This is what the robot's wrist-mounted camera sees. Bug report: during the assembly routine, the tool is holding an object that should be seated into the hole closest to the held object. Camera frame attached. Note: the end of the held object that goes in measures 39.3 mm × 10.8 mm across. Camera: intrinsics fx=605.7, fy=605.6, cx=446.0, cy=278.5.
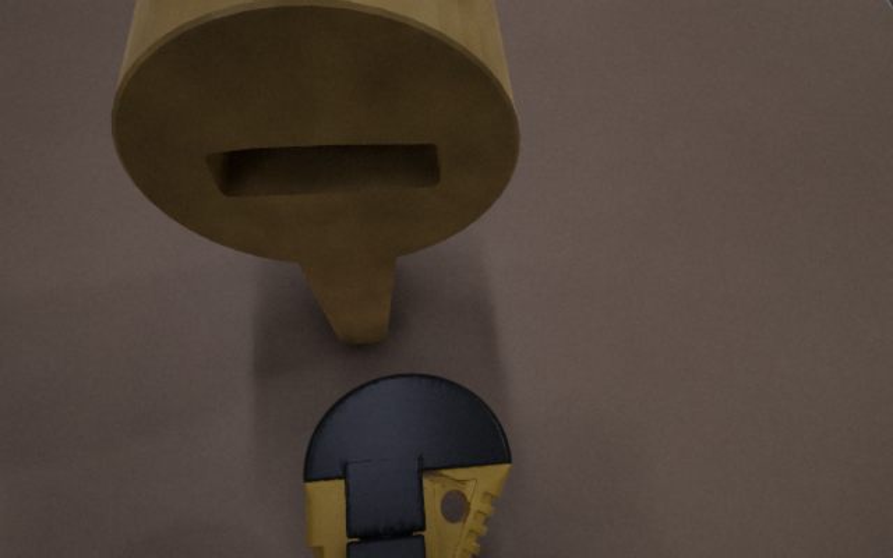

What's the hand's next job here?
Swing the object's rear end 6° to the near side, pivoting on its leading end. Move the object 13.1 mm left and 26.3 mm to the near side. Then guide it straight in.
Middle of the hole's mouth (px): x=328, y=170
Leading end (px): x=402, y=377
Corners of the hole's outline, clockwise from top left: x=200, y=150, x=442, y=140, x=439, y=187, x=223, y=198
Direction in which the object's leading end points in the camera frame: [-0.09, -0.92, 0.37]
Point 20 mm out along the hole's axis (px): x=328, y=262
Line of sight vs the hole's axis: 51°
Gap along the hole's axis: 32.4 mm
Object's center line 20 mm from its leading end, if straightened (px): x=408, y=478
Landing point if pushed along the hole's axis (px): x=394, y=242
